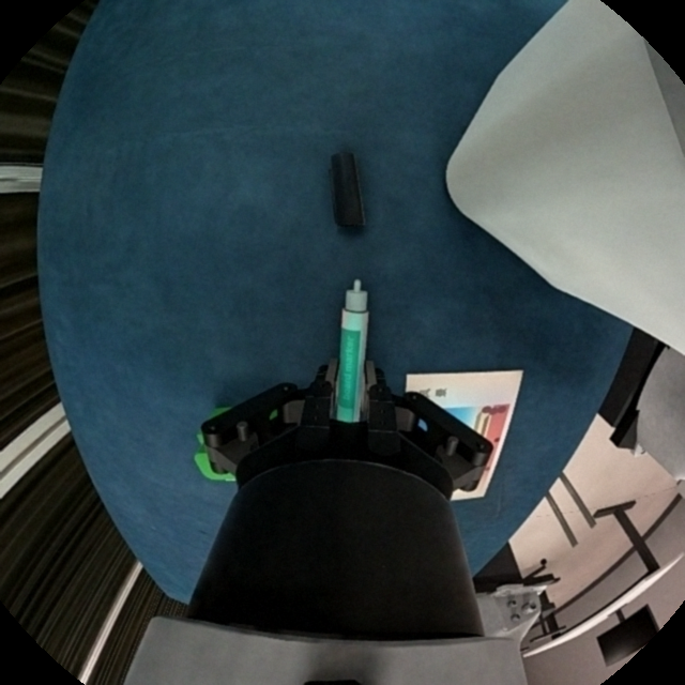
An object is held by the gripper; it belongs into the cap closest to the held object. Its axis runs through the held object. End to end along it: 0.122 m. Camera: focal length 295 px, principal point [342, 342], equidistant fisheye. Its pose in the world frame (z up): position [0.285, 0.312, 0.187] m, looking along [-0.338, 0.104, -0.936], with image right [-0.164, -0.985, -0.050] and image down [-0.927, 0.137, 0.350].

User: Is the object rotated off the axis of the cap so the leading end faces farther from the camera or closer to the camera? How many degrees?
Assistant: 2 degrees farther
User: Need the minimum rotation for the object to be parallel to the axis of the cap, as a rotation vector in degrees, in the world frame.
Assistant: [0, -2, 10]
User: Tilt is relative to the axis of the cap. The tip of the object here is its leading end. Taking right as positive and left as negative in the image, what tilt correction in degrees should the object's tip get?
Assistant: -10°
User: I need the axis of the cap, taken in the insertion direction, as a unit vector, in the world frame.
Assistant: [1.00, -0.05, 0.00]
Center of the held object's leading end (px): [357, 279]
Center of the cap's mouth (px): [351, 225]
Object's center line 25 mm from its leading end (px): [355, 319]
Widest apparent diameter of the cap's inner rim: 24 px
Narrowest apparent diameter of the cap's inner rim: 1 px
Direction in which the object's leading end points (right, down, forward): [0.05, -0.94, -0.33]
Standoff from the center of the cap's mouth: 33.1 mm
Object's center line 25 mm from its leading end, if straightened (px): [361, 319]
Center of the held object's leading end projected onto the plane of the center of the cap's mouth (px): [351, 225]
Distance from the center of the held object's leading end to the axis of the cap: 0.3 mm
